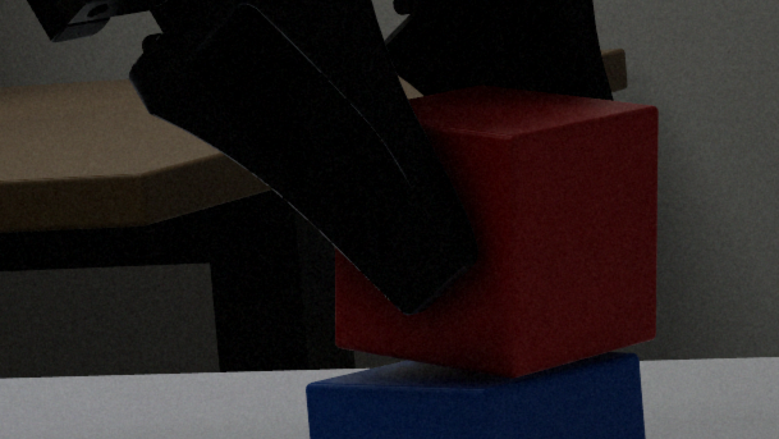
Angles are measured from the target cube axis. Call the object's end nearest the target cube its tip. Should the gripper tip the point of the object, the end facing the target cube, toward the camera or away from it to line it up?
Toward the camera

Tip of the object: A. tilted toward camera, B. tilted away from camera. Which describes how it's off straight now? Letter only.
B

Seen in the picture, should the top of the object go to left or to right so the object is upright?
left

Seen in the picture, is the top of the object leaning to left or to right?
right

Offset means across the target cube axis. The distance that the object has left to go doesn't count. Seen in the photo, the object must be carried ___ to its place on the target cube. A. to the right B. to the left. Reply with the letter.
B

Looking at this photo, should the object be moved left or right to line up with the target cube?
It should be moved left.

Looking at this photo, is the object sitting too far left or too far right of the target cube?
It's sitting too far right.

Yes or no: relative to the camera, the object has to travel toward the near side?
Yes
